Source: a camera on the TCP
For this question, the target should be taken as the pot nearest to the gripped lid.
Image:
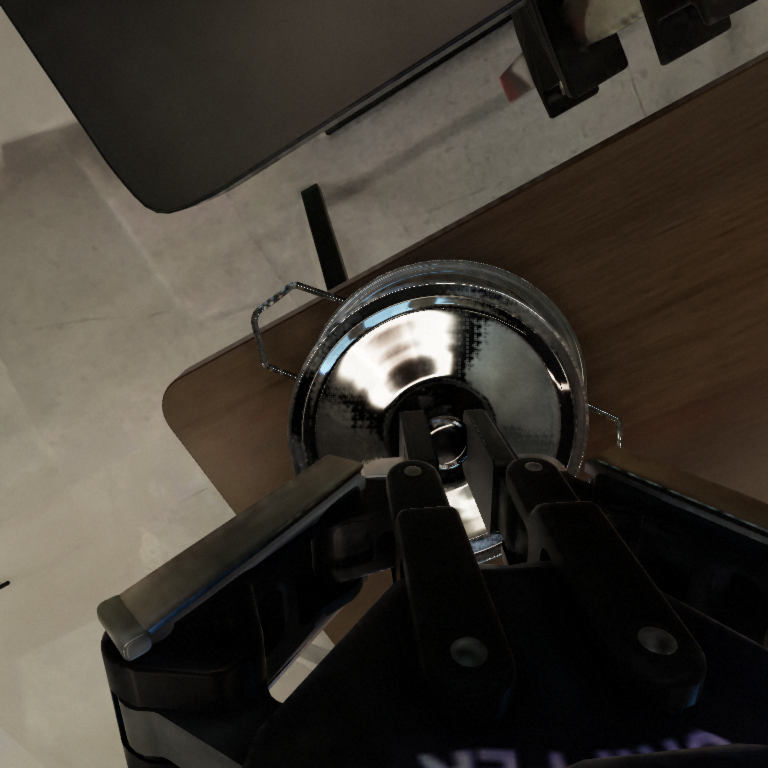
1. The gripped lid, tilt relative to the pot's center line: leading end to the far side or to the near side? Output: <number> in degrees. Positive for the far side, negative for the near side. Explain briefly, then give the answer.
Leading end at [439, 431]
10 mm back along its center line: [443, 441]
If it were straight, that would be at [440, 446]
The difference has a component of 4.3 px to the near side
At about 2.85 px/mm, that's 4.3 / 2.85 = 1.5 mm
Its back end leans asin(1.5 / 10) = 9° that way, so its leading end points to the far side
Answer: +9
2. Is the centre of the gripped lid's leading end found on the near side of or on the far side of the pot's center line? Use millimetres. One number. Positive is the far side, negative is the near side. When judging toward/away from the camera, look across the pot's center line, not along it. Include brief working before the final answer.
Leading end at [439, 431], pot at [443, 400]
Gap along the axis ≈ 17.2 mm
Pushed straight on, it lands at [436, 409]
Its miss has a component of 8.1 px to the far side
Scale that way ≈ 2.56 px/mm
Offset = 8.1 / 2.56 = 3.2 mm
Answer: +3.2
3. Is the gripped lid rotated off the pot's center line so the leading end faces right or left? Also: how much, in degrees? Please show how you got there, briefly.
Leading end at [439, 431]
10 mm back along its center line: [443, 441]
If it were straight, that would be at [440, 446]
The difference has a component of 3.8 px right
At about 3.24 px/mm, that's 3.8 / 3.24 = 1.2 mm
Its back end leans asin(1.2 / 10) = 7° that way, so its leading end points left
Answer: left, 7°
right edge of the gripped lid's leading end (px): [586, 408]
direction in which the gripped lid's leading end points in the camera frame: [-0.05, -0.22, 0.97]
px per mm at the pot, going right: 2.8
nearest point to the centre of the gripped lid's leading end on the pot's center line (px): [447, 422]
